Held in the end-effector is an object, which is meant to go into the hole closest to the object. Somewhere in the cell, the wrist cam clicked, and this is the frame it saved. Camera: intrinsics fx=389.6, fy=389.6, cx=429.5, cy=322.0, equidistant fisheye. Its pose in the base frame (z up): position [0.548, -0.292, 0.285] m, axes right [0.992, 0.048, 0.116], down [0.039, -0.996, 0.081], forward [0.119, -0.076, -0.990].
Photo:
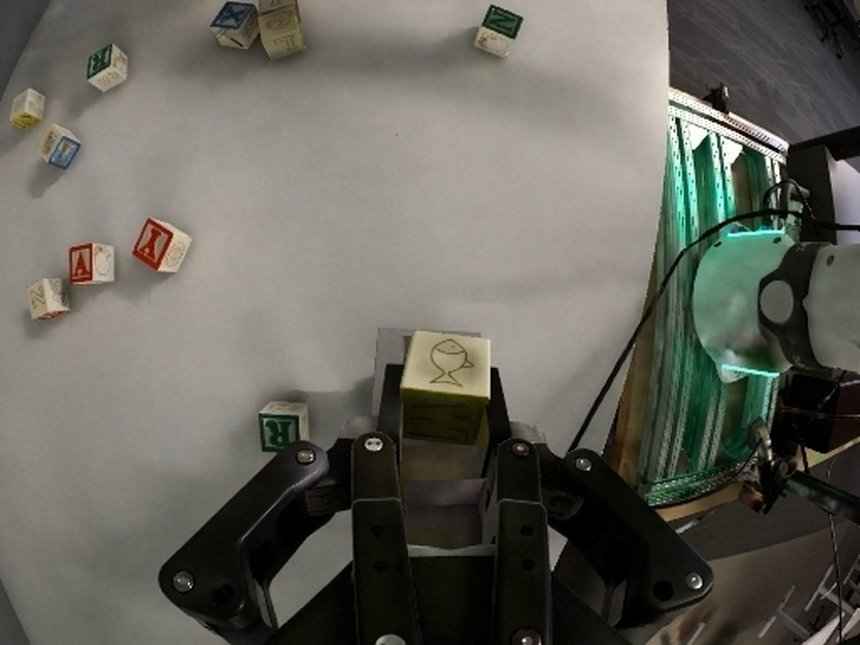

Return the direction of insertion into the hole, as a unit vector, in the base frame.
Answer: [0.00, -0.90, -0.45]

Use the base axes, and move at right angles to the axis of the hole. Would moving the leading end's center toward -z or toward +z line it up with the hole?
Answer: -z

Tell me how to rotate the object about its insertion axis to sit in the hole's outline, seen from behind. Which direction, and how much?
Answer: Counterclockwise, 9.3 degrees

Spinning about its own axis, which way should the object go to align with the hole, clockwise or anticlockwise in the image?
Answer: It should go anticlockwise.

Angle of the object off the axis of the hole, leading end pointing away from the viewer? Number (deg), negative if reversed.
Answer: 7.9

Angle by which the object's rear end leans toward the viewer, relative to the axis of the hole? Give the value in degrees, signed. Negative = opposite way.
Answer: 7.9

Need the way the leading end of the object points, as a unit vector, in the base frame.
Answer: [0.03, -0.83, -0.56]

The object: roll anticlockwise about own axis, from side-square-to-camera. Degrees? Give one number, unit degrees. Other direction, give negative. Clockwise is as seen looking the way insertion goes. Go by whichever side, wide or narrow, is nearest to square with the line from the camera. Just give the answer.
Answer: 1.6

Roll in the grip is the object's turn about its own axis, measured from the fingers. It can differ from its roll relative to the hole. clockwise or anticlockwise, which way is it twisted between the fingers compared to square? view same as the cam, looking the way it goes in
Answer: clockwise

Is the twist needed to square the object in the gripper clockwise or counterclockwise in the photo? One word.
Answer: counterclockwise

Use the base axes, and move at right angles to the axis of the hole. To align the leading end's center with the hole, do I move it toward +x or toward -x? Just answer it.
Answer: +x

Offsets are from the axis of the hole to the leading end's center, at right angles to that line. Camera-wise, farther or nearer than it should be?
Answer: Nearer

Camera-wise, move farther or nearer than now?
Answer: Farther
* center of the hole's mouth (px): (439, 418)
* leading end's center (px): (441, 413)
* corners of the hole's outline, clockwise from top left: (402, 392), (469, 394), (480, 446), (403, 445)
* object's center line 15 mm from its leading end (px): (445, 388)
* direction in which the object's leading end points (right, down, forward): [-0.08, 0.78, 0.62]
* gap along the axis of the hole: 11.8 mm
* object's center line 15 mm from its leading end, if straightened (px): (445, 384)
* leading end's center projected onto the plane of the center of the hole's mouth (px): (438, 432)
